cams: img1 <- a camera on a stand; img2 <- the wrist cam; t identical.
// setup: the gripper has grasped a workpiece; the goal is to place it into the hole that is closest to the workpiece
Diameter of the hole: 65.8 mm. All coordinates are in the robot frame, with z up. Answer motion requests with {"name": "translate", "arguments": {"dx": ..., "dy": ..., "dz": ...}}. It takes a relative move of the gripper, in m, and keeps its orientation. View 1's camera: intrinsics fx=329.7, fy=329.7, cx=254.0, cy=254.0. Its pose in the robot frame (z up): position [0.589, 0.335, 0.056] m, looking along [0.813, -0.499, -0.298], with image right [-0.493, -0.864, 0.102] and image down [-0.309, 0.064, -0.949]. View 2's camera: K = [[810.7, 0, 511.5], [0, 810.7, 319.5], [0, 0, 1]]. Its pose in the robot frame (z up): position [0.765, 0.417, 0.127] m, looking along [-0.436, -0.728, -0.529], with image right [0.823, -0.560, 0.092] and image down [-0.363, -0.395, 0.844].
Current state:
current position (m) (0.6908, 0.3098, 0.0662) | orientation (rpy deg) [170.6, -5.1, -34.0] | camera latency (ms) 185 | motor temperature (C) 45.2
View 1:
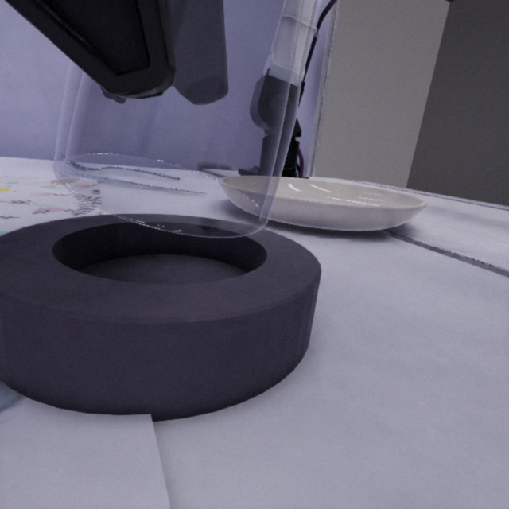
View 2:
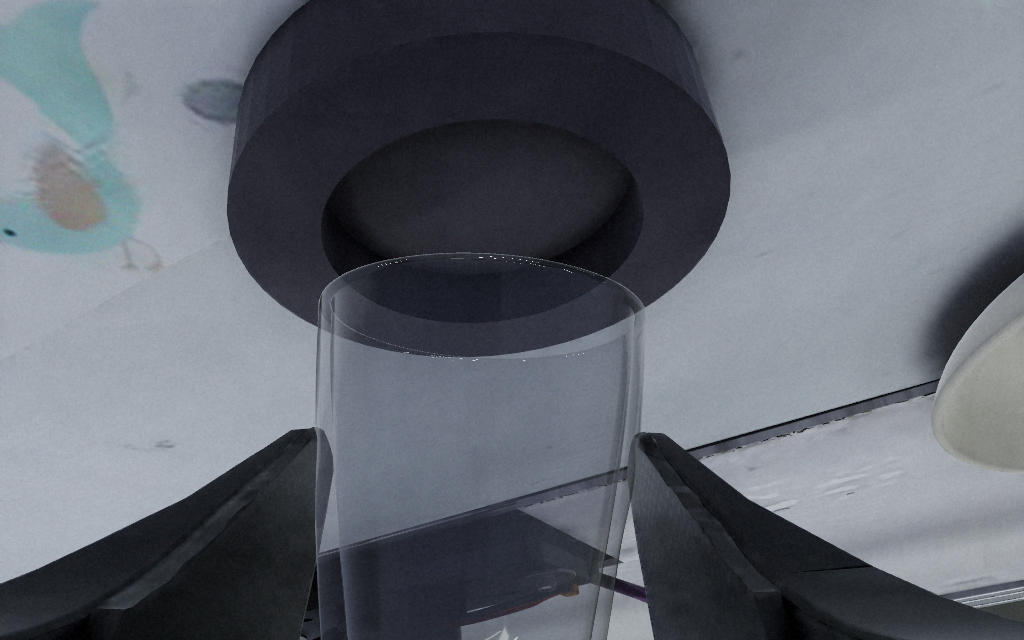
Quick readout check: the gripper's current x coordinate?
0.6908 m
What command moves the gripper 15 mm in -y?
{"name": "translate", "arguments": {"dx": 0.0000, "dy": -0.0150, "dz": 0.0000}}
